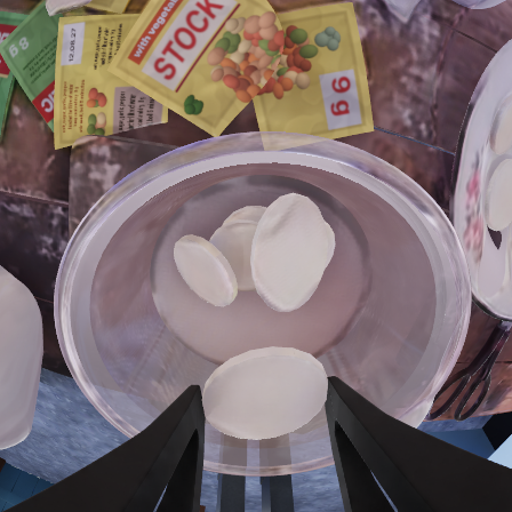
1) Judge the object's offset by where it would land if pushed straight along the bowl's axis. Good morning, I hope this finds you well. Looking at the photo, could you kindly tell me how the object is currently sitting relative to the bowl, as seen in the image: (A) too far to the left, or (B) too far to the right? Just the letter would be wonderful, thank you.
A
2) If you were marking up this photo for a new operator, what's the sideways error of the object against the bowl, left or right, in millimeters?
Left, 1.5 mm
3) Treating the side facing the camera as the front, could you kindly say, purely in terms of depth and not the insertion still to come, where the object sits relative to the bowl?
In front of it
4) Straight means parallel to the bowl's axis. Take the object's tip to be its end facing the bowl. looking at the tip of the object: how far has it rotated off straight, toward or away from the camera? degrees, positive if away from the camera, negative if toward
+3.7°
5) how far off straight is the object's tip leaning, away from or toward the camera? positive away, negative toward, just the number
+3.7°
